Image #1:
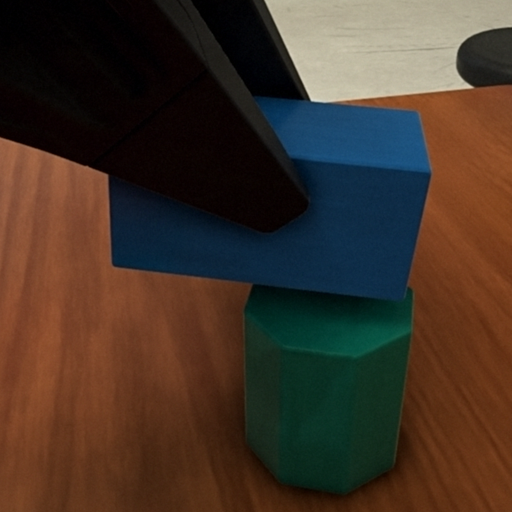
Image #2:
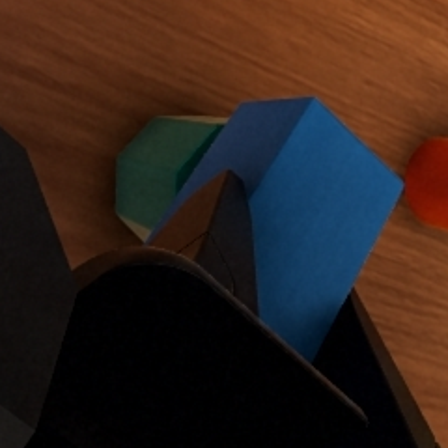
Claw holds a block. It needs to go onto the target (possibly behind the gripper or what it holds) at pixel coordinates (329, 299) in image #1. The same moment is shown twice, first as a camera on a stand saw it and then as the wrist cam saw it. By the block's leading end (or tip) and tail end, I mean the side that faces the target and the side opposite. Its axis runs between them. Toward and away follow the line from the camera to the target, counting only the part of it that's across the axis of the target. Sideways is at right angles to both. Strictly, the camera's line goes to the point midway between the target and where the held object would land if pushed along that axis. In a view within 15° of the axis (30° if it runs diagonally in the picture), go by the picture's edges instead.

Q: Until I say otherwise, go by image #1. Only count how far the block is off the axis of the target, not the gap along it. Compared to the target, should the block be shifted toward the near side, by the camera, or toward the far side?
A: Toward the near side, 5.4 mm.
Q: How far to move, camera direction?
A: 5.4 mm toward the camera.
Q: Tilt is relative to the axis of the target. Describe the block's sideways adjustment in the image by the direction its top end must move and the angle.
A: Left, 4°
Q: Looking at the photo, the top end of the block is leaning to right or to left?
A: right
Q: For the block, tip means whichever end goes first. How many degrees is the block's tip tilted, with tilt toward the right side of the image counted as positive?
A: -4°
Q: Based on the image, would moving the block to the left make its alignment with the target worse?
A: Yes
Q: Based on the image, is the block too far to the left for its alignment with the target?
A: Yes
